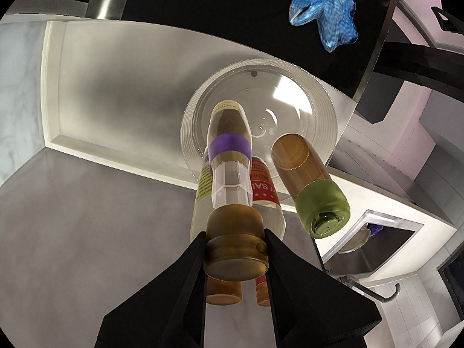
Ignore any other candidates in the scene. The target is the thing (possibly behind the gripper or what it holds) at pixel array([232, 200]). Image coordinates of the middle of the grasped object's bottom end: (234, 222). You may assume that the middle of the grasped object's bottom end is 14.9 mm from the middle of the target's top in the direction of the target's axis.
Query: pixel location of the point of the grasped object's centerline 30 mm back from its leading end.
(236, 266)

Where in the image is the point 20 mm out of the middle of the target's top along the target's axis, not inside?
(233, 223)

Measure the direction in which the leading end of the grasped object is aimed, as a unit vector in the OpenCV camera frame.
[-0.01, -0.61, 0.79]

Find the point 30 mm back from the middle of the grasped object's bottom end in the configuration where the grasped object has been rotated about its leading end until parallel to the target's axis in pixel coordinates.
(237, 264)

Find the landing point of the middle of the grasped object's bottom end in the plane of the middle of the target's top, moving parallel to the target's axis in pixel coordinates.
(233, 205)

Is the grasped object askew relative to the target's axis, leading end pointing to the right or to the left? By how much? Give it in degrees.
Right, 1°

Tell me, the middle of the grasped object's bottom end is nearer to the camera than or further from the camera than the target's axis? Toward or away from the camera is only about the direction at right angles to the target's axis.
Further

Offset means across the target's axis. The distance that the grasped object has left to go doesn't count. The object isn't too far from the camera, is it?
Yes, it is.

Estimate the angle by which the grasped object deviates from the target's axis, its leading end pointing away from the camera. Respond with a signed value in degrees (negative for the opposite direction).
-4

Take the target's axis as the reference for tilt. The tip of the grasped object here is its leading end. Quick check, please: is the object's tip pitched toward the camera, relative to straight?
Yes
